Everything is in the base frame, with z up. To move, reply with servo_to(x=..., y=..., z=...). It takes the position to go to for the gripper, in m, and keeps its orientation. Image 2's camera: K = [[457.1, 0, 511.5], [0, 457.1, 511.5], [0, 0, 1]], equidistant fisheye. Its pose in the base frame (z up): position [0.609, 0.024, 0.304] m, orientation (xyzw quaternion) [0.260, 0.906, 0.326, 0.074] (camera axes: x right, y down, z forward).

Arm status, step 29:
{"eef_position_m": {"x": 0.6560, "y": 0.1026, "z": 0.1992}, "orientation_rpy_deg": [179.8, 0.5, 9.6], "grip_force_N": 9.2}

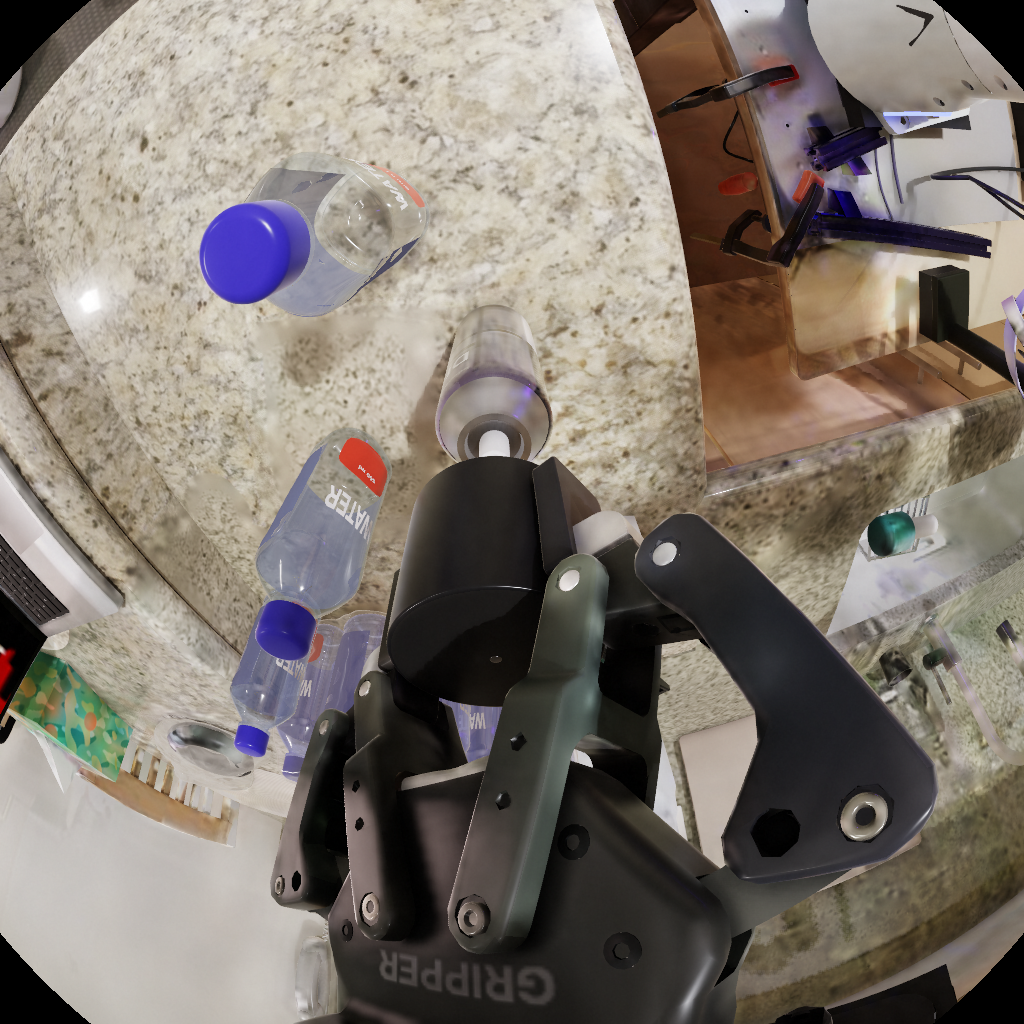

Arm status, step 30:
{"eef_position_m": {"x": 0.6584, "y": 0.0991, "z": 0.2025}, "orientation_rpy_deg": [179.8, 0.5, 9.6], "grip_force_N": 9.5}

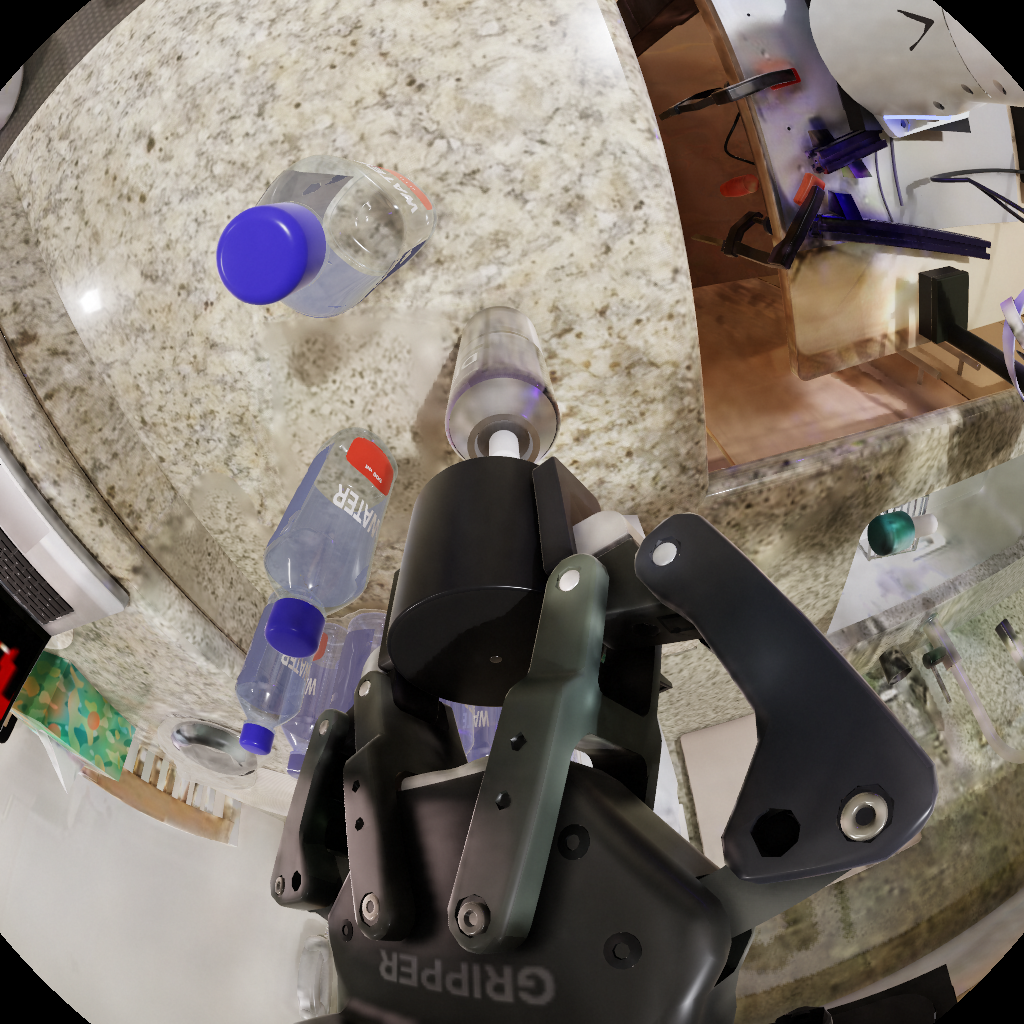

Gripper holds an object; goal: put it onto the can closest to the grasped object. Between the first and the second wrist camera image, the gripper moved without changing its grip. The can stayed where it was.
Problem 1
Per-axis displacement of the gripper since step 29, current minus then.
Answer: {"x": 0.0024, "y": -0.0035, "z": 0.0033}
